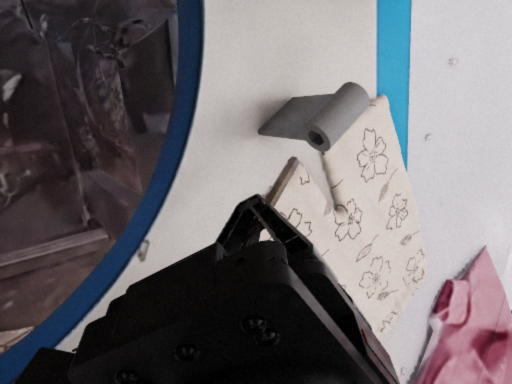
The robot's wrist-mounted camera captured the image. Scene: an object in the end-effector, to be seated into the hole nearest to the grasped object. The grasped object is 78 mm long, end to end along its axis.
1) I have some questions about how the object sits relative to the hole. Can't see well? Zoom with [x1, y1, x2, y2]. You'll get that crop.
[250, 110, 350, 210]
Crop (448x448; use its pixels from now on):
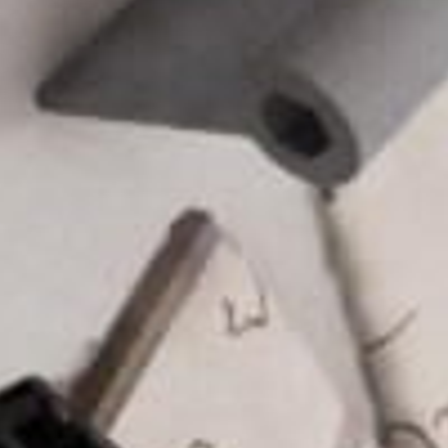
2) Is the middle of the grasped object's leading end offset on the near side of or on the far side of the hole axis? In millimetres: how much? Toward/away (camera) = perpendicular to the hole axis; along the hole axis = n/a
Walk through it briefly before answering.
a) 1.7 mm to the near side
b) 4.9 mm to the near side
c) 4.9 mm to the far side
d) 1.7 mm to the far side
Leading end at [200, 222], hole at [293, 125]
Gap along the axis ≈ 20.5 mm
Pushed straight in, it lands at [297, 120]
Its miss has a component of 6.8 px to the near side
Scale that way ≈ 4.09 px/mm
Offset = 6.8 / 4.09 = 1.7 mm
So: a
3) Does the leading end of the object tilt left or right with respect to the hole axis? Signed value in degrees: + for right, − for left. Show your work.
Leading end at [200, 222]
30 mm back along its center line: [99, 395]
If it were straight, that would be at [46, 383]
The difference has a component of 46.0 px right
At about 8.39 px/mm, that's 46.0 / 8.39 = 5.5 mm
Its back end leans asin(5.5 / 30) = 11° that way, so its leading end points left
So: -11
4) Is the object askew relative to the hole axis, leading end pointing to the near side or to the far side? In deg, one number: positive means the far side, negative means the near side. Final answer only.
13
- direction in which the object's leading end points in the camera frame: [0.45, -0.73, 0.52]
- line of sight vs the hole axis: 58°
